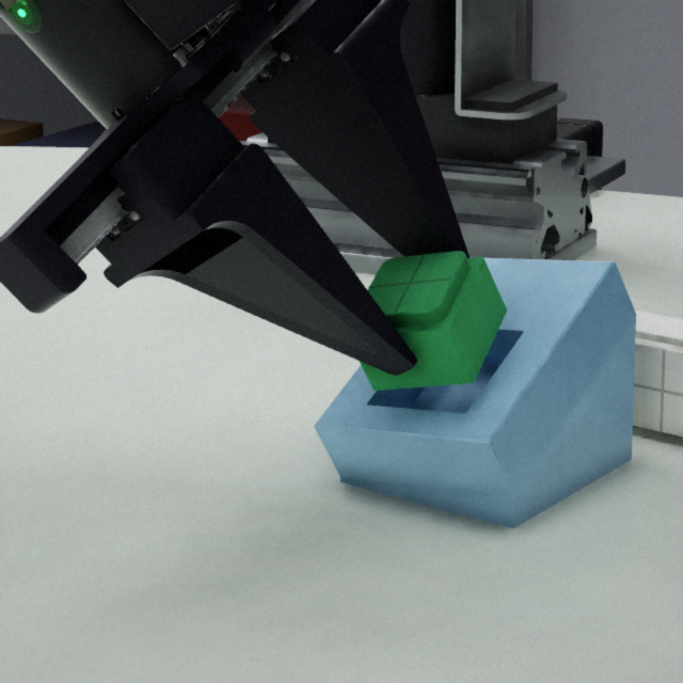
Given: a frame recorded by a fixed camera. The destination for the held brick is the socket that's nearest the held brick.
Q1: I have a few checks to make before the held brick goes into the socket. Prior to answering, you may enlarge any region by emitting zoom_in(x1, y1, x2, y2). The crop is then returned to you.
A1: zoom_in(250, 140, 590, 480)
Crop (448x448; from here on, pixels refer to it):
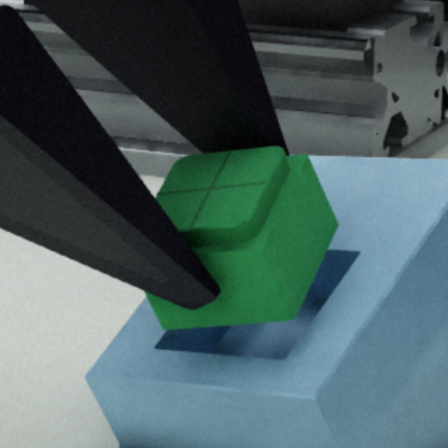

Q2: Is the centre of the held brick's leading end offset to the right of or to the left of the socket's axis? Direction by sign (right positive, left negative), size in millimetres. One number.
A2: 1.0

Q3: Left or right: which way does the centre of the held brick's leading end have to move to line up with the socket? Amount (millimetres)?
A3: 1.0 mm left

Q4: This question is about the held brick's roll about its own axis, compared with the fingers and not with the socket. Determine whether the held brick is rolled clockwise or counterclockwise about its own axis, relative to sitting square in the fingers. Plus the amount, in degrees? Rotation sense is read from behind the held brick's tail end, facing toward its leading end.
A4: 13 degrees counterclockwise

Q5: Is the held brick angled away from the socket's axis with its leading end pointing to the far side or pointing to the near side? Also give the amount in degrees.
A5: 0 degrees

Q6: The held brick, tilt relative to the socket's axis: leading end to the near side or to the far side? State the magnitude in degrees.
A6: 0 degrees

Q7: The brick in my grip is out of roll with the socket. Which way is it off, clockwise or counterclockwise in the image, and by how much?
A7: Counterclockwise, by 11°.

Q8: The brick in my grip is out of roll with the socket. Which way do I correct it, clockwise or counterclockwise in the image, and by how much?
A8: Clockwise, by 11°.

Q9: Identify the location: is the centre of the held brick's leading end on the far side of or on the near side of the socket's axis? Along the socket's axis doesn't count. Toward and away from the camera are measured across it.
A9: Near side

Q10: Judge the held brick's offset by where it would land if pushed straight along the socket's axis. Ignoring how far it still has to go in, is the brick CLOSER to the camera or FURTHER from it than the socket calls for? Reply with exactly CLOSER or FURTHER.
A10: CLOSER
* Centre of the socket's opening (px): (257, 300)
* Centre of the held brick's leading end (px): (251, 276)
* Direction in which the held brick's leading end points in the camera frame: [0.38, 0.76, 0.52]
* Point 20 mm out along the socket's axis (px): (223, 228)
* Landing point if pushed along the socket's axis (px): (262, 301)
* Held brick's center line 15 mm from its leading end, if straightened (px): (225, 222)
